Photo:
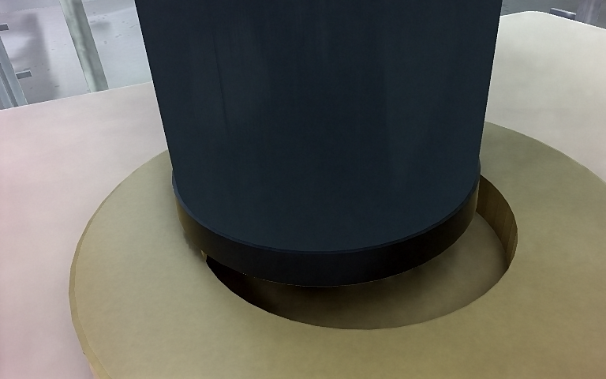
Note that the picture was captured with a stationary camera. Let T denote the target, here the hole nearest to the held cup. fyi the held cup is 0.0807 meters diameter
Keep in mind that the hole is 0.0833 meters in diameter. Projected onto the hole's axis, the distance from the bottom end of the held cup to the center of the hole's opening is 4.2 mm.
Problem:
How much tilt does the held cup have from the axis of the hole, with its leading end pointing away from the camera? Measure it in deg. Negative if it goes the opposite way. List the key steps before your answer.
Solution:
If it were straight, the held cup would be seen about 57° from end-on
It's seen about 56° from end-on
Its tail end leans 57 - 56 = 1° nearer to the camera, so its leading end points further from the camera
Final answer: 1

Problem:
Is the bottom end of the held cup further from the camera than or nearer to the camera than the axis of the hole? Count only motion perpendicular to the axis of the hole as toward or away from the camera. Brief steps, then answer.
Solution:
Leading end at (324, 184), hole at (353, 209)
Gap along the axis ≈ 4.2 mm
Pushed straight in, it lands at (325, 196)
Its miss has a component of 13.1 px further from the camera
Scale that way ≈ 2.06 px/mm
Offset = 13.1 / 2.06 = 6.4 mm
Final answer: Further
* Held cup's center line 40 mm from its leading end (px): (319, 42)
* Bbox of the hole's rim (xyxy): [198, 138, 517, 329]
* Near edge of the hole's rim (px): (359, 329)
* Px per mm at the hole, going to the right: 3.7
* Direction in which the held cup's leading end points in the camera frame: [0.06, 0.82, 0.57]
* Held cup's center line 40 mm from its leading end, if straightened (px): (320, 41)
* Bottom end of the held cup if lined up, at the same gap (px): (353, 197)
